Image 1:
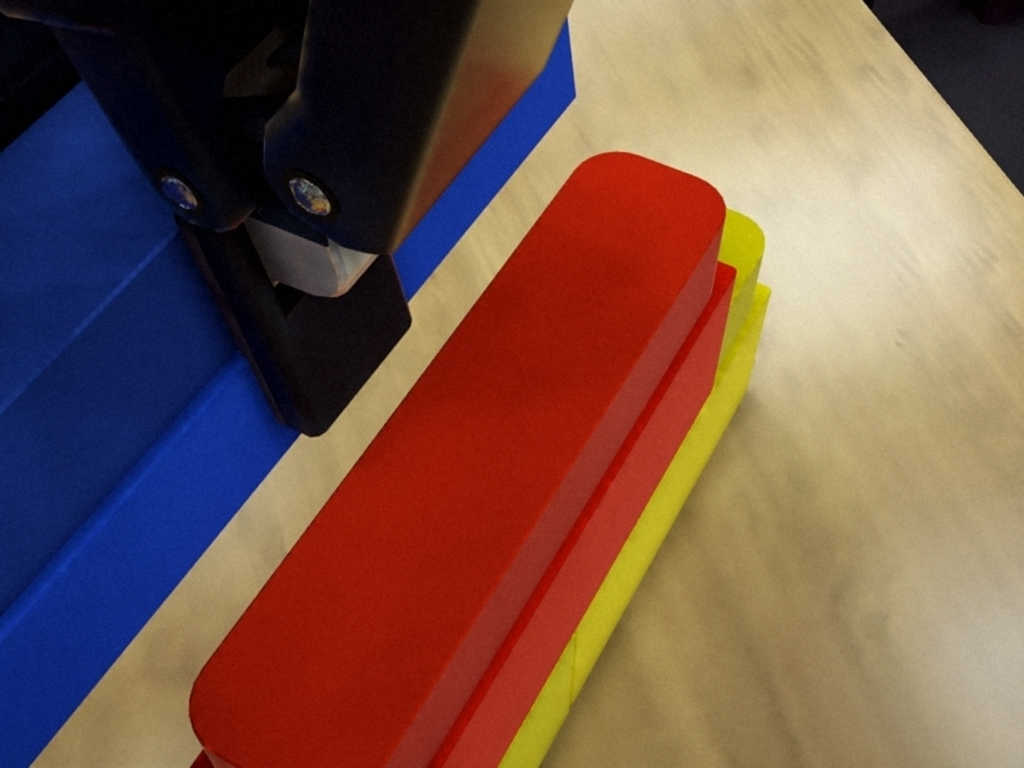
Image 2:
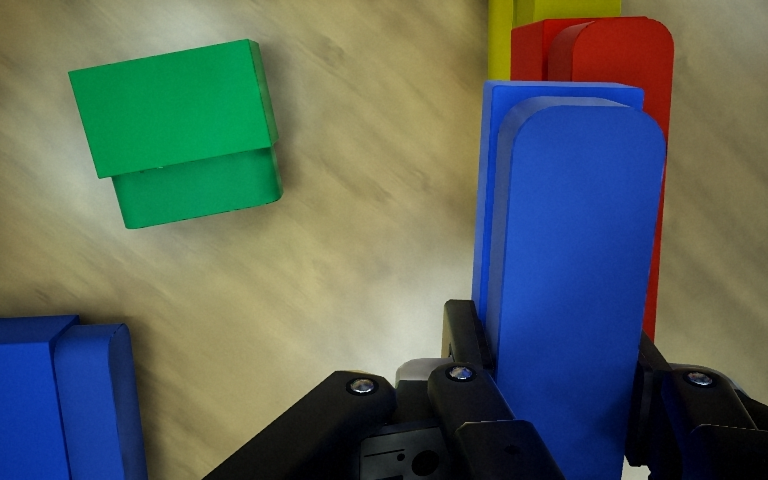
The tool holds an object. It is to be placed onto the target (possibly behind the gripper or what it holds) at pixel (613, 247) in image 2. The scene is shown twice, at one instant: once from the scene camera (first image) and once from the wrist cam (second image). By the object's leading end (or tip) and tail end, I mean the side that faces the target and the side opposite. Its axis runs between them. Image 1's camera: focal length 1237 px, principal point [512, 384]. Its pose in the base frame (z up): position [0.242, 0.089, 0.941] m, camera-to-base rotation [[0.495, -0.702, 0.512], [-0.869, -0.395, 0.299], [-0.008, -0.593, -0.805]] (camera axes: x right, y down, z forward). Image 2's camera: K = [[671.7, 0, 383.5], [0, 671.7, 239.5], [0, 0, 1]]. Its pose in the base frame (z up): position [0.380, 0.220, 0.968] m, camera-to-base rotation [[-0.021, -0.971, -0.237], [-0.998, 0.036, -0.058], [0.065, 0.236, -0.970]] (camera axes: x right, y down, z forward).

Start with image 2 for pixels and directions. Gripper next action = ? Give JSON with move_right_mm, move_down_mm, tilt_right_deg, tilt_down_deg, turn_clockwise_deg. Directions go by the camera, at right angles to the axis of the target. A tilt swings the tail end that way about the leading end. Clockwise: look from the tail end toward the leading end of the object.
{"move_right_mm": 28.2, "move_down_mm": -17.7, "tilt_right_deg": 6, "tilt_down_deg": -3, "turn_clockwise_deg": -3}
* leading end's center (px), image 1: [250, 347]
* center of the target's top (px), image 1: [494, 417]
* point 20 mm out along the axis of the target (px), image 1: [491, 333]
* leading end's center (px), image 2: [529, 331]
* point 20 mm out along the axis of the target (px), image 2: [644, 266]
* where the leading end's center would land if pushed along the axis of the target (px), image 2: [512, 308]
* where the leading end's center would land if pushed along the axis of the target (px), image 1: [271, 422]

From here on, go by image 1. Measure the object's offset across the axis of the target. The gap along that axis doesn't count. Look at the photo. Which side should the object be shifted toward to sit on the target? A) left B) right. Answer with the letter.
B

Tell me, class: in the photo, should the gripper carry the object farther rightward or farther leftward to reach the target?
It should carry it farther rightward.
